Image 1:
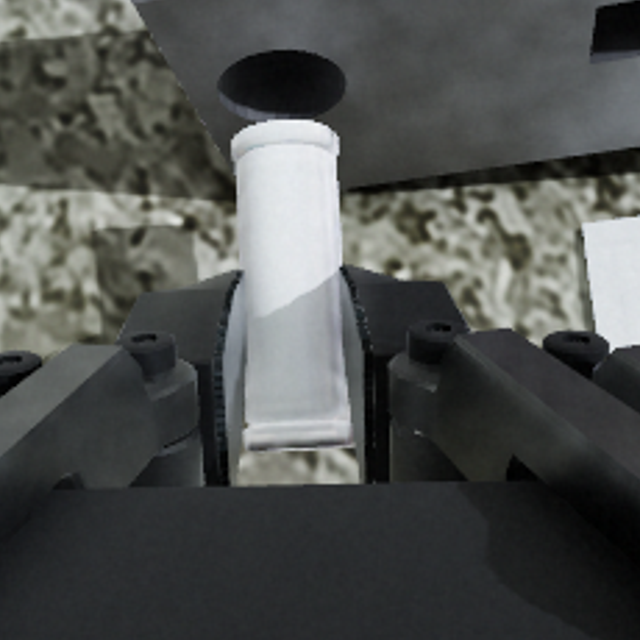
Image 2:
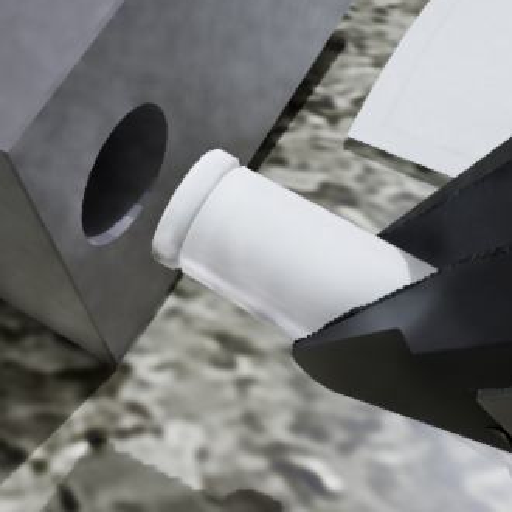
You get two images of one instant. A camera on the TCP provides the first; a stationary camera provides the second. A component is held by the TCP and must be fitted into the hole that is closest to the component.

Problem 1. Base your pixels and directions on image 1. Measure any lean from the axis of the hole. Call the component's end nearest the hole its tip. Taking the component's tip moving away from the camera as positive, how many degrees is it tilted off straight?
-10°
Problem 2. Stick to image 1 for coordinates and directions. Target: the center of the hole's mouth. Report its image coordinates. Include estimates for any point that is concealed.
(281, 88)
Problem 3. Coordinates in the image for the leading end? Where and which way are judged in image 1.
(284, 138)
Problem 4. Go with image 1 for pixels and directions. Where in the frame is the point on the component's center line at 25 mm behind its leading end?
(291, 278)
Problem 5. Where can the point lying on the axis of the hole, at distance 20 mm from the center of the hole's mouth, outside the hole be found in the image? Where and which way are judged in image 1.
(287, 188)
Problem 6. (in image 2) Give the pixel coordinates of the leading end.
(184, 202)
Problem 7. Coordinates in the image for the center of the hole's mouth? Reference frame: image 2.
(126, 175)
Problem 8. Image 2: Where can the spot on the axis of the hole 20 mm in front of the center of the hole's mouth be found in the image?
(249, 229)
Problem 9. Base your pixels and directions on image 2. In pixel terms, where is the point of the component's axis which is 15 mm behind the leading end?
(280, 257)
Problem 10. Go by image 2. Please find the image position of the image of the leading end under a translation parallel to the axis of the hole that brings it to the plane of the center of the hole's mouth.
(126, 177)
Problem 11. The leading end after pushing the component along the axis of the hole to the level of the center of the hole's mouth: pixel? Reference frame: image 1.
(281, 90)
